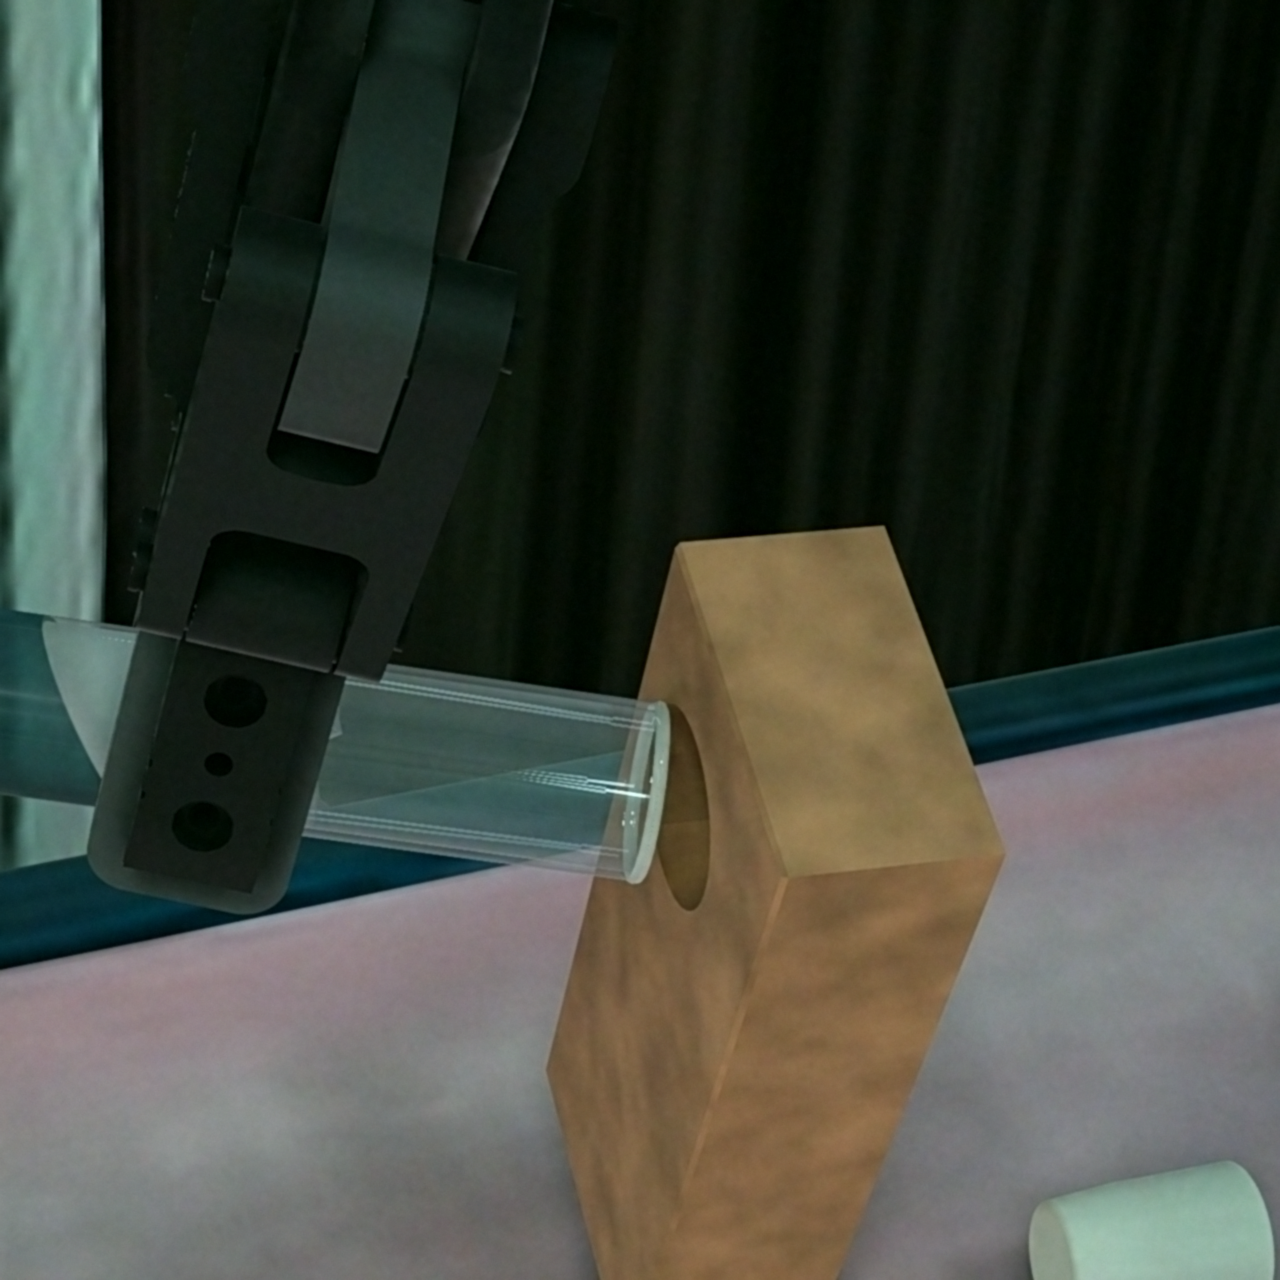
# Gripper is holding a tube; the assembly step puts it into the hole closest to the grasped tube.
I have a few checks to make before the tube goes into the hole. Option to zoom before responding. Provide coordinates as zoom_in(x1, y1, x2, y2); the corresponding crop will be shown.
zoom_in(260, 530, 780, 1050)
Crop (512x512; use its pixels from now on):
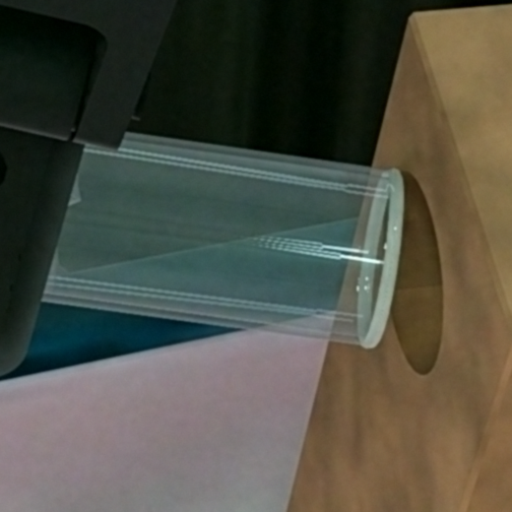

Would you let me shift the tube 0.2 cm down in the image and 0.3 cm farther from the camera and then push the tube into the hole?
No. Swing the tube's tail end 14° down in the image and 8° closer to the camera, pivoting on its leading end. Then make that move, and slide it straight in.

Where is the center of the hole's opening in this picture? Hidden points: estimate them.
[412, 272]

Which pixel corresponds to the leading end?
[387, 258]

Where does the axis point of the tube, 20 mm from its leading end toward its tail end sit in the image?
[214, 234]

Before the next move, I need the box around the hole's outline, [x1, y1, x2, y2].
[383, 169, 443, 374]

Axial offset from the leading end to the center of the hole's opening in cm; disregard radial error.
0.4 cm

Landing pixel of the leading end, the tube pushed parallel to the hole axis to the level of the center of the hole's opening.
[417, 255]
